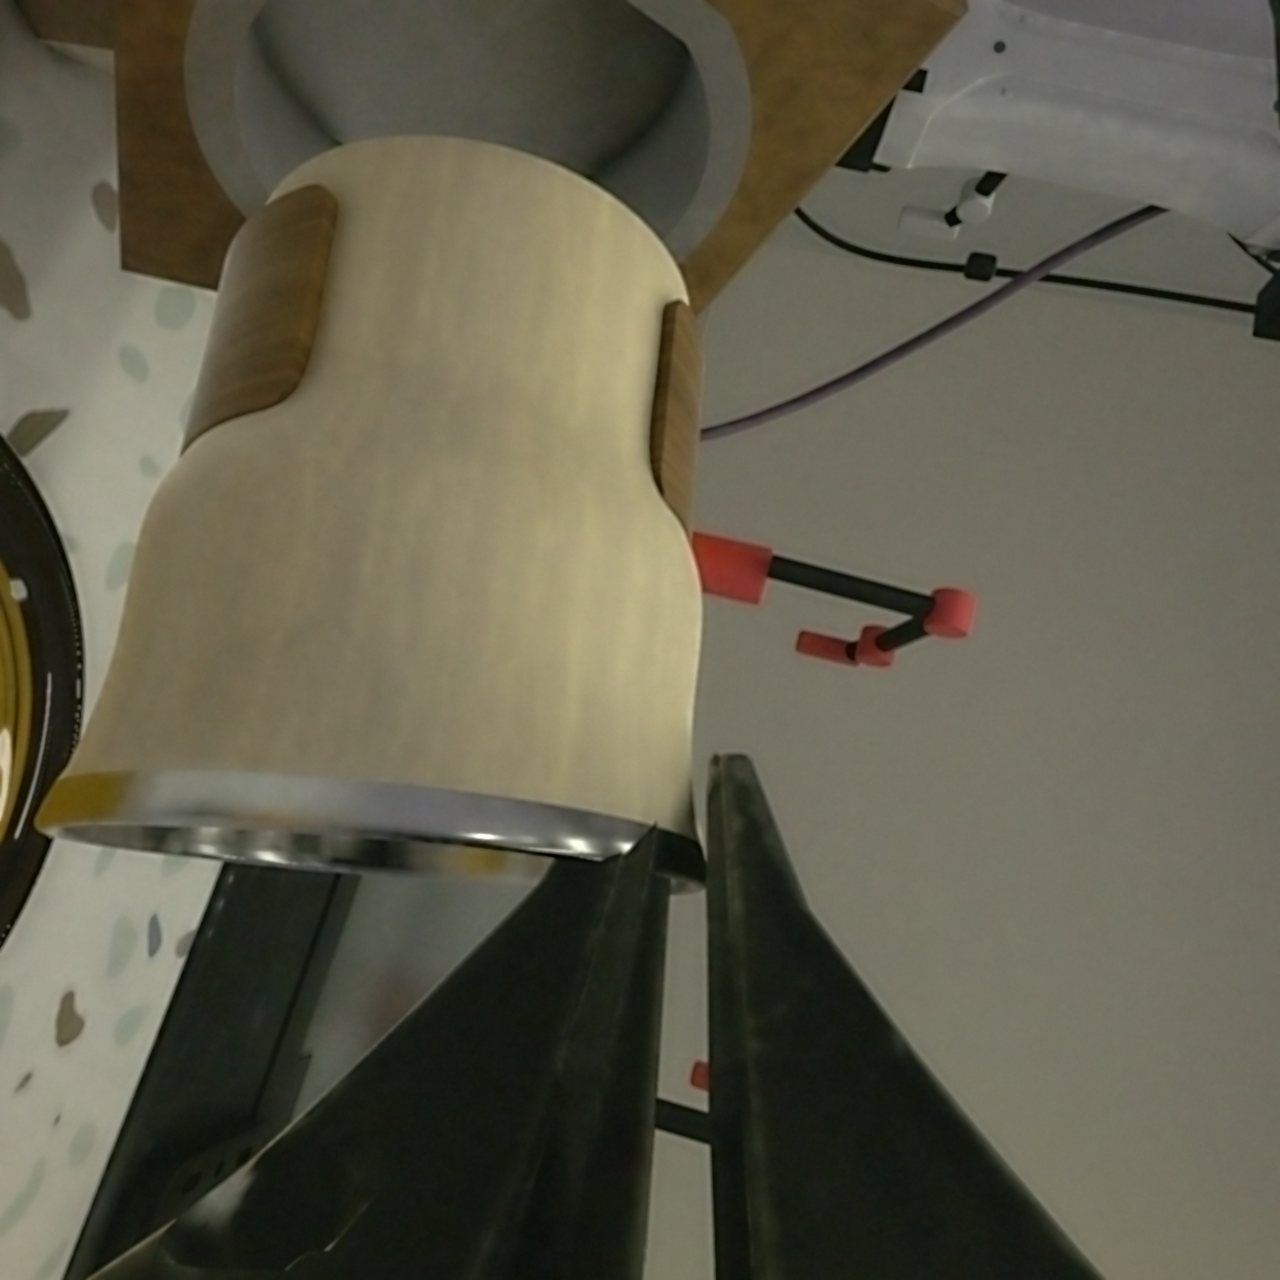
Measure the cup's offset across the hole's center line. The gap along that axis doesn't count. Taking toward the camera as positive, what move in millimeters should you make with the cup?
4.9 mm
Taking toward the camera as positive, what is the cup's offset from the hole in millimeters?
-4.9 mm
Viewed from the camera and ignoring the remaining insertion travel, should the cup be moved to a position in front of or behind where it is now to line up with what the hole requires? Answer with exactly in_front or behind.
in_front
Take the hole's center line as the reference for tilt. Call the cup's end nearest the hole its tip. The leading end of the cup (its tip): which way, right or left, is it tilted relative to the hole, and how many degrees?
Right, 8°
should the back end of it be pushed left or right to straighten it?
right
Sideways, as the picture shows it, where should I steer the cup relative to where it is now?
Further right
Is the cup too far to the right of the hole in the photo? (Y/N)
N
